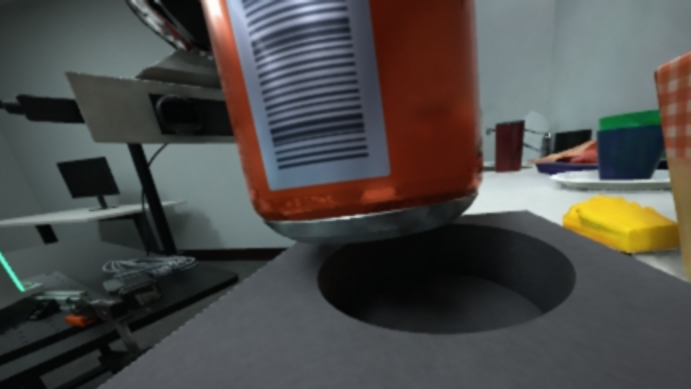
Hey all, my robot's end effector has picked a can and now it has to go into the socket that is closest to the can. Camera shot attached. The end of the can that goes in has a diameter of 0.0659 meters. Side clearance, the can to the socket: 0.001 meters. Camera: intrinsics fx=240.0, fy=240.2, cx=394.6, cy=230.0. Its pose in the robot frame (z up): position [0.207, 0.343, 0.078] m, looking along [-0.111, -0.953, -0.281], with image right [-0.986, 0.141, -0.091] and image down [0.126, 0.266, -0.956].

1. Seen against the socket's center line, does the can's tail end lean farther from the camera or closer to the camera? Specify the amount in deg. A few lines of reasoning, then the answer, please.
Bottom at (377, 221)
50 mm back along its center line: (352, 44)
If it were straight, that would be at (355, 36)
The difference has a component of 7.2 px farther from the camera
At about 1.89 px/mm, that's 7.2 / 1.89 = 3.8 mm
Its tail end leans asin(3.8 / 50) = 4° that way, so its bottom points closer to the camera
Final answer: farther, 4°
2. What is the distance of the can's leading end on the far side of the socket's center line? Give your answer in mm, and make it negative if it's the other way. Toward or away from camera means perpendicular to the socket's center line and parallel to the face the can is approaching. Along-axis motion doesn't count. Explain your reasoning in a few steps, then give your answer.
Bottom at (377, 221), socket at (435, 254)
Gap along the axis ≈ 9.6 mm
Pushed straight in, it lands at (380, 249)
Its miss has a component of 9.1 px farther from the camera
Scale that way ≈ 1.18 px/mm
Offset = 9.1 / 1.18 = 7.7 mm
Final answer: 7.7
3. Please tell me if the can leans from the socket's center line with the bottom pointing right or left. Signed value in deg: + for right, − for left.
2
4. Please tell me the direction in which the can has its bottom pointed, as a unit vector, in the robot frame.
[-0.02, 0.08, -1.00]
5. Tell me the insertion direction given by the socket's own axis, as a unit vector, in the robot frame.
[0.00, 0.00, -1.00]
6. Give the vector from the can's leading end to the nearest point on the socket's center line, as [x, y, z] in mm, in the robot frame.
[-15.6, 10.2, 0.0]
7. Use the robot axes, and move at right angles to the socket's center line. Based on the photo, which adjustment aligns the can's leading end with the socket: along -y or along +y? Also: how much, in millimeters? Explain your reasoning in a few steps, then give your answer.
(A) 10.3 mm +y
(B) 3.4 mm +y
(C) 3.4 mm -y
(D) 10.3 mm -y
Move right ≈ 17.0 mm, along [-0.99, 0.16, 0.00]
Move farther from the camera ≈ -7.7 mm, along [-0.16, -0.99, 0.00]
y: 17.0 × 0.16 + -7.7 × -0.99 = 10.3 mm
Final answer: A
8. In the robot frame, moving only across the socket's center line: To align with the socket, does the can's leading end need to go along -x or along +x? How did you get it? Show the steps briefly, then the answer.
Move right ≈ 17.0 mm, along [-0.99, 0.16, 0.00]
Move farther from the camera ≈ -7.7 mm, along [-0.16, -0.99, 0.00]
x: 17.0 × -0.99 + -7.7 × -0.16 = -15.6 mm
Final answer: -x
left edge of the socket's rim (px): (322, 263)
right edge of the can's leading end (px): (463, 211)
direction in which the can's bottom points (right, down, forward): [0.12, 0.97, 0.21]
